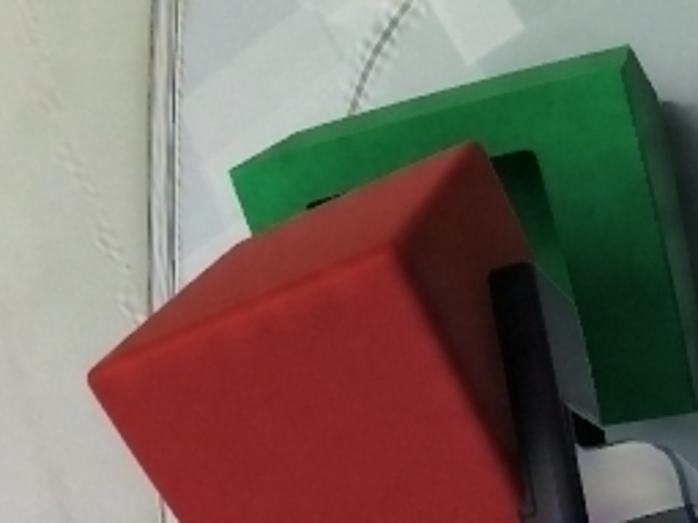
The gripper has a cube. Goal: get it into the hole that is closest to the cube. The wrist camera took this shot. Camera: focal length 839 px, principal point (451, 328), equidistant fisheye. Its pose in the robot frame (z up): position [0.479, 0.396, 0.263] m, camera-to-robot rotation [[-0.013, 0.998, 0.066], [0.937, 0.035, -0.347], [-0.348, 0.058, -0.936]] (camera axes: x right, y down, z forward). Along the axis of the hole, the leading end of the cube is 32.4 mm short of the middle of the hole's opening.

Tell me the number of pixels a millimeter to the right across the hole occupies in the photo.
4.6
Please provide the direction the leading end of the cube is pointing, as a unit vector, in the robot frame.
[-0.38, -0.12, -0.92]
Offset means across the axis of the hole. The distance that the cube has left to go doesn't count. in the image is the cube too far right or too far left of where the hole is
too far right
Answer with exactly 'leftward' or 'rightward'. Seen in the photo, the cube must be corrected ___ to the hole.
leftward
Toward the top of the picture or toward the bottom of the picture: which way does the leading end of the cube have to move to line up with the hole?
Down
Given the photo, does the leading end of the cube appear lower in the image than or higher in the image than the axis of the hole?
Higher
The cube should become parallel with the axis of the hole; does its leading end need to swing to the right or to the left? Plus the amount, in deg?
Right, 1°
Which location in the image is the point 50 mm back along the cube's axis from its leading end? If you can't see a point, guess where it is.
(314, 489)
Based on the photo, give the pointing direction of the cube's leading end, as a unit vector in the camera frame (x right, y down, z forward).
[0.21, -0.44, 0.87]
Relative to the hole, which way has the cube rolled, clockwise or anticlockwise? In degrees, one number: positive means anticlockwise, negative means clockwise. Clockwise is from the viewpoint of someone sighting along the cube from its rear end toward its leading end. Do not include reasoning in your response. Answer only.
9
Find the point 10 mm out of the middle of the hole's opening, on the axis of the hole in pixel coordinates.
(437, 310)
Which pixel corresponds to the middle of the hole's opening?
(449, 291)
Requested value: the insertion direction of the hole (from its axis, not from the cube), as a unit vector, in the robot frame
[-0.37, -0.10, -0.92]
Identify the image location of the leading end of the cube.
(413, 318)
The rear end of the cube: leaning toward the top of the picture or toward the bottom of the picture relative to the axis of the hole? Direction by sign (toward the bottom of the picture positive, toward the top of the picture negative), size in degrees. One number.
1
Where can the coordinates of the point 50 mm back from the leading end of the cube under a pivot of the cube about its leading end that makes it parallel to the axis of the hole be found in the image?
(307, 484)
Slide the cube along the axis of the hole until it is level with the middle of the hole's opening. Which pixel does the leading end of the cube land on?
(455, 253)
